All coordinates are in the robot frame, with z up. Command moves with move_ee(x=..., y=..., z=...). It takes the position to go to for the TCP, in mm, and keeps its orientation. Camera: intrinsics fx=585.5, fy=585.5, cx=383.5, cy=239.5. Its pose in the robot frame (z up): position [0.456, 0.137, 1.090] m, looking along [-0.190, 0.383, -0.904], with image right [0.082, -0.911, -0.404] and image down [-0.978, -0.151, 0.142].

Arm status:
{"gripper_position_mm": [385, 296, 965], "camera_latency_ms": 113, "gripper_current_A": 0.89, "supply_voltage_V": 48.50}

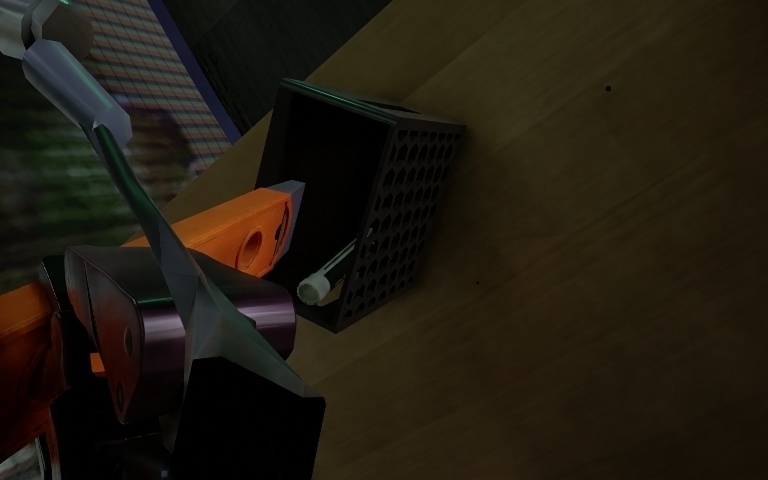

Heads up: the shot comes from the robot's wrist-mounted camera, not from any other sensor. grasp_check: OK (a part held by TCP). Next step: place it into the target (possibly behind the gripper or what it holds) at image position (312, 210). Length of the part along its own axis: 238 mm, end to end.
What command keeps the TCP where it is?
move_ee(x=385, y=296, z=965)
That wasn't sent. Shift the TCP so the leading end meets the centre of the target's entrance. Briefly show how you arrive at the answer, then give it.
Now at [385, 296, 965]
Move by [1, -3, -20]
x: 385 + 1 = 386
y: 296 - 3 = 293
z: 965 - 20 = 945
=> move_ee(x=386, y=293, z=945)
